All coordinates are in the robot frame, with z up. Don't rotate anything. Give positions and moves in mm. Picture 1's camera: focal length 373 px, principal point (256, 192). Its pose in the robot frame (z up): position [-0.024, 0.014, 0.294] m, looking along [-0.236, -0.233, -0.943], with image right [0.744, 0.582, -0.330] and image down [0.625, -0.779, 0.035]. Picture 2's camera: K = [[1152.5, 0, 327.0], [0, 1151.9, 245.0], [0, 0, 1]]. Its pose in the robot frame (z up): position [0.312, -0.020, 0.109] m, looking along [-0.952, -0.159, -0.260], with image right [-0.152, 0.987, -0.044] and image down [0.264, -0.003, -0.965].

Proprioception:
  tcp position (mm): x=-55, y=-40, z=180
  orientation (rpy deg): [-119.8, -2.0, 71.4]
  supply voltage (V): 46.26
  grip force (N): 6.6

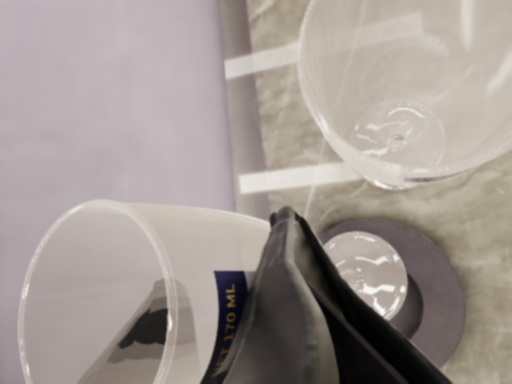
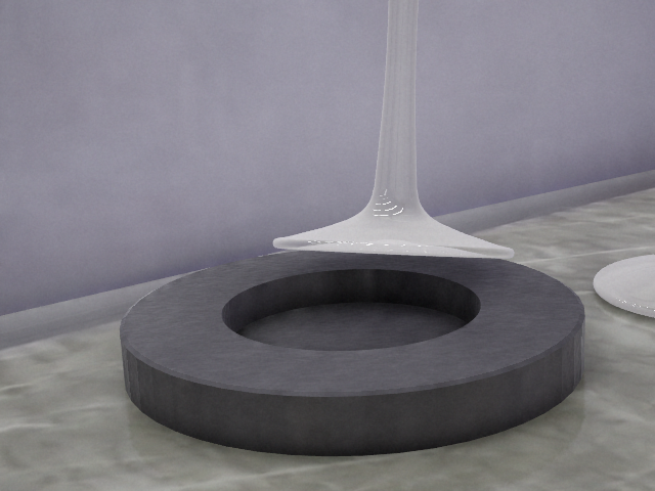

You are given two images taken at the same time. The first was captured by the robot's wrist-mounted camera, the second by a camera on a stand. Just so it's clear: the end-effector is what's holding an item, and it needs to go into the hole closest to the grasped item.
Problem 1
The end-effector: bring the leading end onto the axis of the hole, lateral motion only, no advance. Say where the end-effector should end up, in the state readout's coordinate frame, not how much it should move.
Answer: x=-35, y=-49, z=180
